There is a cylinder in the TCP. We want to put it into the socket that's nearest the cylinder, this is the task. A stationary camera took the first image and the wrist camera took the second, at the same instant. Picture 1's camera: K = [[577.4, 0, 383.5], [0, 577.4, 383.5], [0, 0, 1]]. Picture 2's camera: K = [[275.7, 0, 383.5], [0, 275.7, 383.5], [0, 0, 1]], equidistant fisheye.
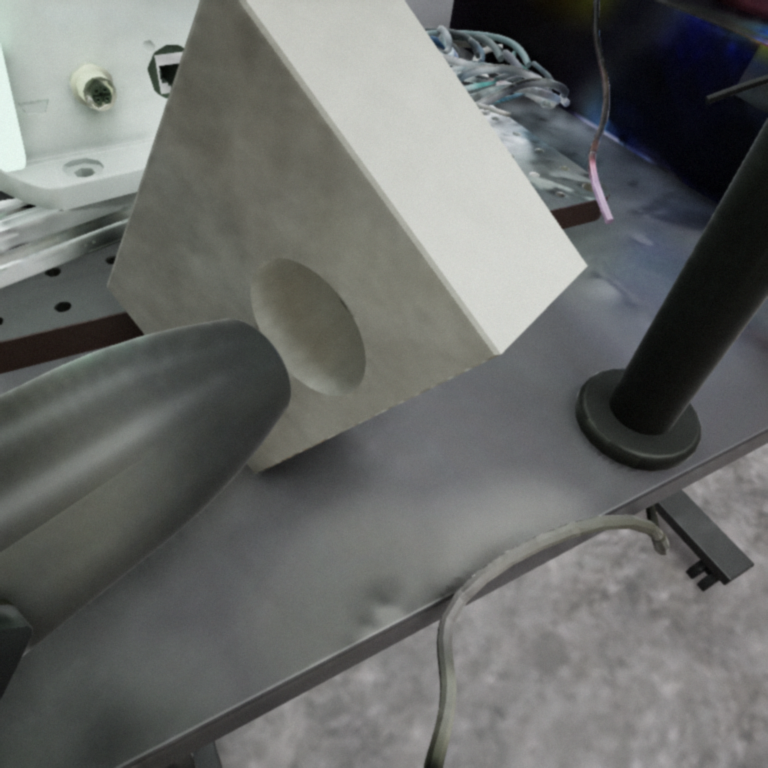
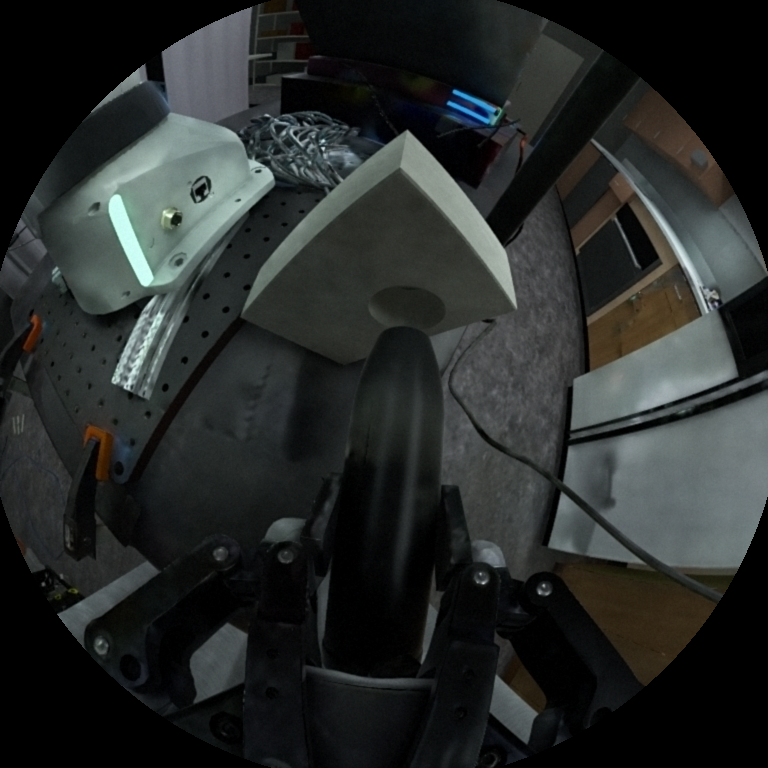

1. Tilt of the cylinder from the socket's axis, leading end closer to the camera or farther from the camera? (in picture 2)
farther

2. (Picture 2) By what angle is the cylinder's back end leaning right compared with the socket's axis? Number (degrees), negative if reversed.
1

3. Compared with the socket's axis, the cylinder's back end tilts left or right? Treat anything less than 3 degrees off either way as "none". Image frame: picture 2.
none
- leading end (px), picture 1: (256, 364)
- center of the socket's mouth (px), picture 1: (305, 331)
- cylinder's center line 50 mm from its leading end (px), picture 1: (50, 496)
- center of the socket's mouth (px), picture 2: (406, 310)
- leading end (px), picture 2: (404, 339)
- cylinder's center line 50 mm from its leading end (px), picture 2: (395, 445)
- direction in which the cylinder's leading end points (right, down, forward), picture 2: [0.10, -0.92, 0.39]
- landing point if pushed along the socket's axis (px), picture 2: (406, 310)
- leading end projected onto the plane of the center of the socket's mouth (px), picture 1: (305, 331)
